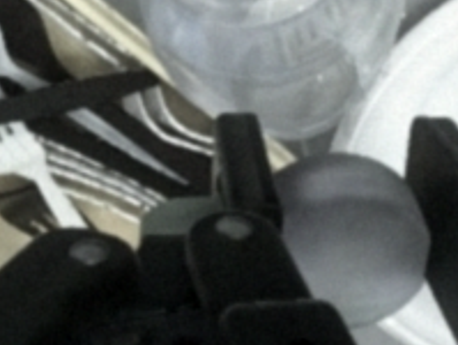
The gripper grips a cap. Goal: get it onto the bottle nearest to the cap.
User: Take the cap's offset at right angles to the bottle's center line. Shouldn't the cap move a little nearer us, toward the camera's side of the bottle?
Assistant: Yes

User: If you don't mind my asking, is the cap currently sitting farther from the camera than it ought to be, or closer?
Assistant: farther
